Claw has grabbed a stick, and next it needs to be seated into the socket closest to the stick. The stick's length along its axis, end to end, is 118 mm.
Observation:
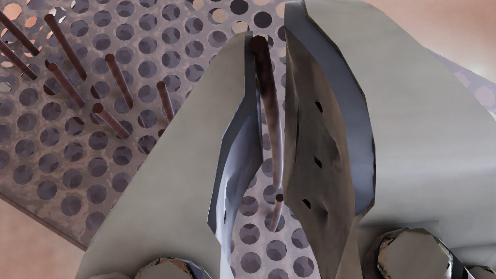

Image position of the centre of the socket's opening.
(273, 194)
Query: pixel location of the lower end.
(276, 185)
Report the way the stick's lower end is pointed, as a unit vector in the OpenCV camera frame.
[0.07, 0.27, 0.96]
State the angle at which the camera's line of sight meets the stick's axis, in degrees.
11 degrees
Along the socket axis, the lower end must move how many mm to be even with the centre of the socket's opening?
Unclear from nearly end-on: probably 4 to 27 mm. A look from the side would help.
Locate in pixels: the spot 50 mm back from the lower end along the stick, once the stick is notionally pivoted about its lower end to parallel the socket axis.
(285, 150)
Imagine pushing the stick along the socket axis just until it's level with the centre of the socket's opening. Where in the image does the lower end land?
(274, 195)
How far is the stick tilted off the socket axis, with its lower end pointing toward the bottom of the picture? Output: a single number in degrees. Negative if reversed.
0
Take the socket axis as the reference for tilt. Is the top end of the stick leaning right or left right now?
Left
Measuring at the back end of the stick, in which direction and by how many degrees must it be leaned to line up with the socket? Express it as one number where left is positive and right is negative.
-4°
